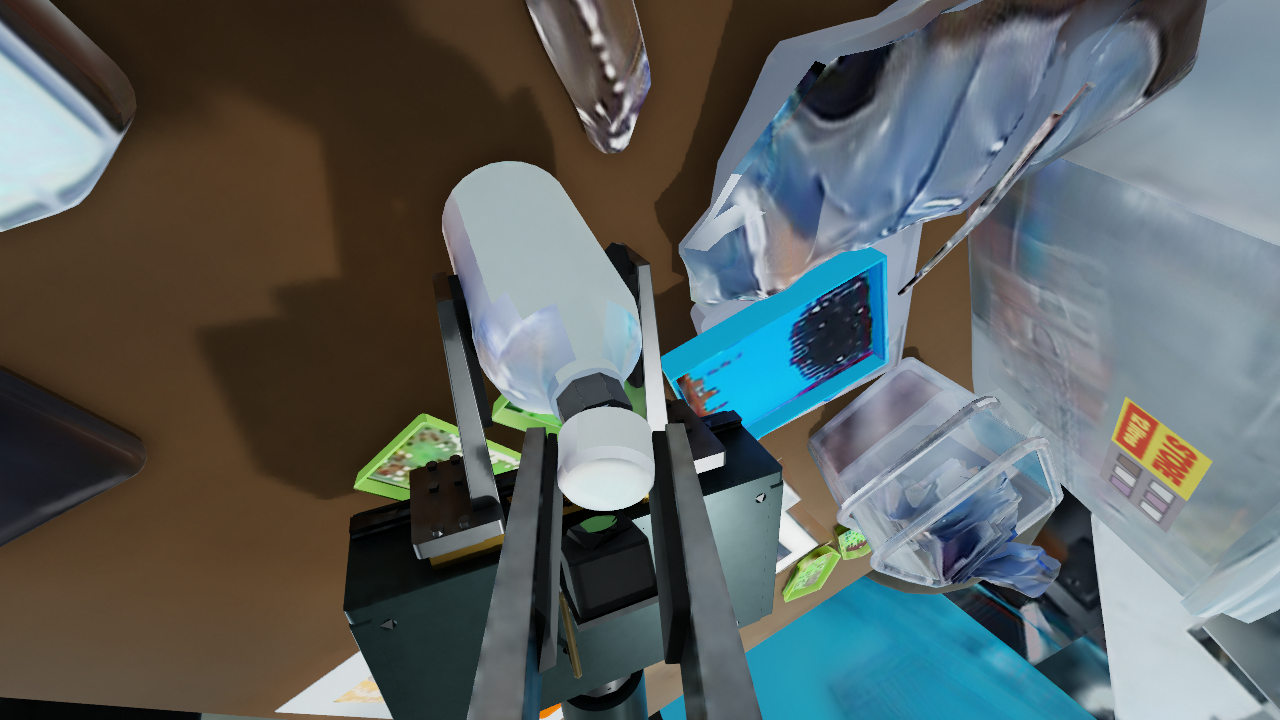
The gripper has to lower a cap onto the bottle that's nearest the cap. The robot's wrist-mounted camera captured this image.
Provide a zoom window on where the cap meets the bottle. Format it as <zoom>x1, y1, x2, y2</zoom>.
<zoom>540, 380, 670, 510</zoom>
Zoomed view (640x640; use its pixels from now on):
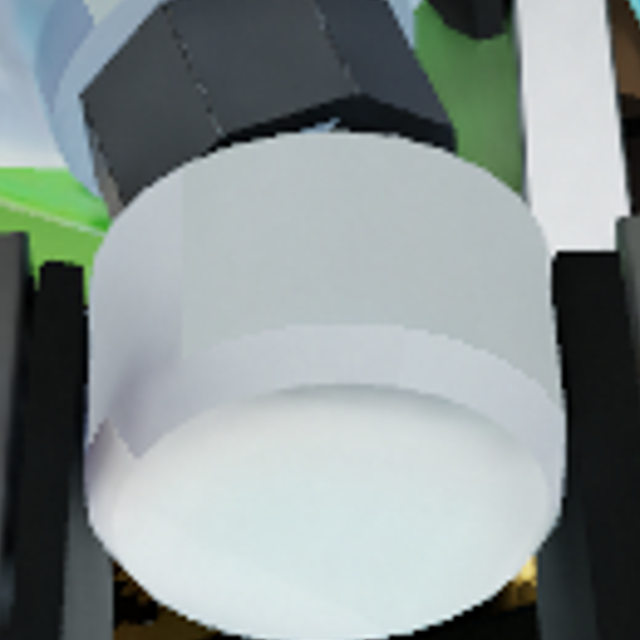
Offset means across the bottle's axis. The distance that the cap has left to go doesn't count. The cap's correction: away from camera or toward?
Toward the camera.
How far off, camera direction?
1 mm too far from the camera.
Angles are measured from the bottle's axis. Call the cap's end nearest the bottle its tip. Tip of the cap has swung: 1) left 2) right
2
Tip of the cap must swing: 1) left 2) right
1
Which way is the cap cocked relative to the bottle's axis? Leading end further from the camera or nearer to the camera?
Further
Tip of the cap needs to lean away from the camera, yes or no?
No
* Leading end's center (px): (323, 292)
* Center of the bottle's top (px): (302, 223)
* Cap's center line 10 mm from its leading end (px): (330, 465)
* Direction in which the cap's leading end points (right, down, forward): [-0.08, -0.67, 0.74]
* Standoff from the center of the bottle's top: 3 mm
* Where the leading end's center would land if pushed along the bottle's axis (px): (300, 240)
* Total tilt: 17 degrees
